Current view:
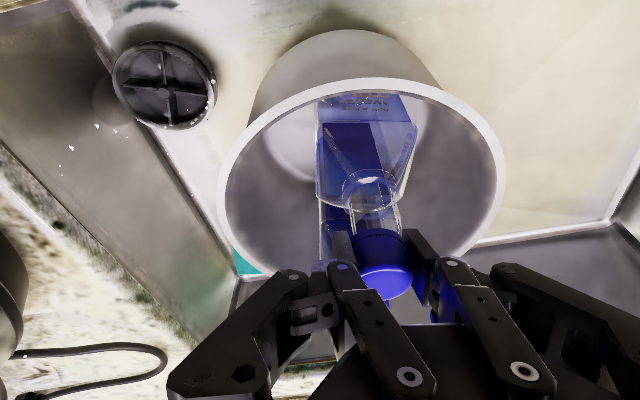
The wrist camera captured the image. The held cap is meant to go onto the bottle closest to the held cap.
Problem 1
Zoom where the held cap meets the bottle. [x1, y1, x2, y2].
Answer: [310, 200, 440, 330]
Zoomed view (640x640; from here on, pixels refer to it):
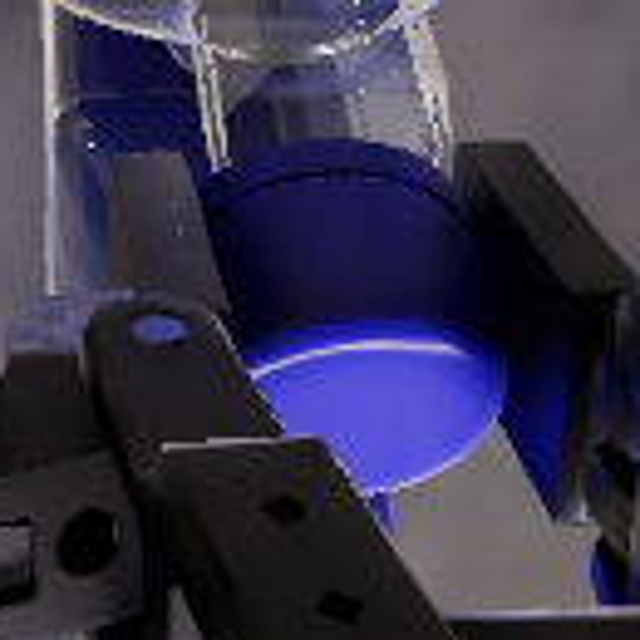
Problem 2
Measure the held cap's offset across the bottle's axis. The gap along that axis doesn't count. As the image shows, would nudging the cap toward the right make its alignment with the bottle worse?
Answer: No
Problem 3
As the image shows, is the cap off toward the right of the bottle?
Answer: No
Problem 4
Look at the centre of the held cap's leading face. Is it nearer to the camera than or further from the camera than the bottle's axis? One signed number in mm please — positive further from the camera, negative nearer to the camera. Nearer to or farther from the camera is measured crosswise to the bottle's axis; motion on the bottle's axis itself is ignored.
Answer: 12
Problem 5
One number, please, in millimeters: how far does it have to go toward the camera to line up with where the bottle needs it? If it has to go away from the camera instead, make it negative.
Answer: +12 mm
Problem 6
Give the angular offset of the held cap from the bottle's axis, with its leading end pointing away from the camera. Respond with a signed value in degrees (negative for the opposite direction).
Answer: -1
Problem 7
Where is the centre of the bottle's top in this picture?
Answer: [328, 136]
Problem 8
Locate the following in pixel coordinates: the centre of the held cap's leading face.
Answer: [314, 240]
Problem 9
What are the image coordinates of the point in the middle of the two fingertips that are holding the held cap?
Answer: [310, 242]
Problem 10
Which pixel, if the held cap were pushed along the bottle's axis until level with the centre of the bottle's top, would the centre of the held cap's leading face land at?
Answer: [309, 214]
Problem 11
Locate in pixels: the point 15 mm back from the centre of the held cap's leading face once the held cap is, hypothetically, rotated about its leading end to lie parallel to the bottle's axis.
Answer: [337, 357]
